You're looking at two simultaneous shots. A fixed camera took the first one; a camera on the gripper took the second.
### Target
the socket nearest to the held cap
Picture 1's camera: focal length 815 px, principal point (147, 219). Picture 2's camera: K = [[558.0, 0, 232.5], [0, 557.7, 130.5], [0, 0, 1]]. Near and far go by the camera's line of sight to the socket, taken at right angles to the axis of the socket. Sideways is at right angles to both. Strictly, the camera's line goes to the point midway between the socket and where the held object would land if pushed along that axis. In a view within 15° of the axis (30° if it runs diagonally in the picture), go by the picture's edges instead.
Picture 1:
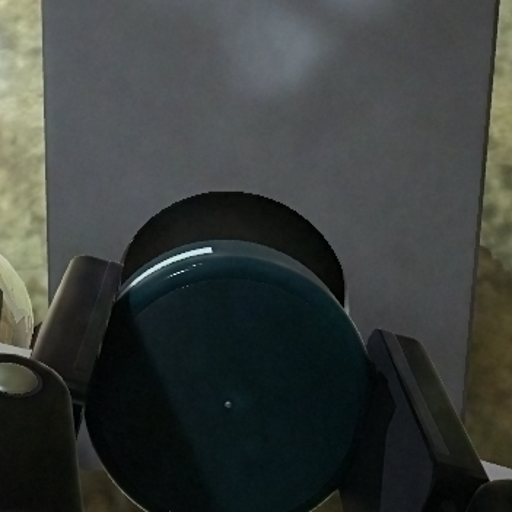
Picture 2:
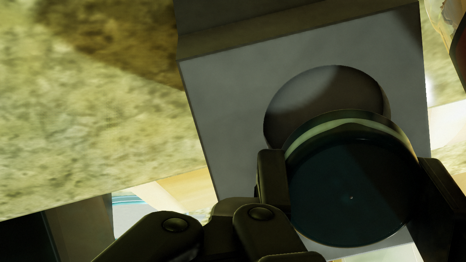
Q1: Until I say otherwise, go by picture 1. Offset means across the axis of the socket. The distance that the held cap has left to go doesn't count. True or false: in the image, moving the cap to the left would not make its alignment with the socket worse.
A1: True
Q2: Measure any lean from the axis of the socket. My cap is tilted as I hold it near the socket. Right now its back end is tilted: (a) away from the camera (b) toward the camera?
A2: b
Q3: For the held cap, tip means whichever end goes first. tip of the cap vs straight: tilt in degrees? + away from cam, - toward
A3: +3°
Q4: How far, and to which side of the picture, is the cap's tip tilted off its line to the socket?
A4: 6° to the left
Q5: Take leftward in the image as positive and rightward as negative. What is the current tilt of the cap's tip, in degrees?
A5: 6°
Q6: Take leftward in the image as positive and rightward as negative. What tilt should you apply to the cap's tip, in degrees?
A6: -6°
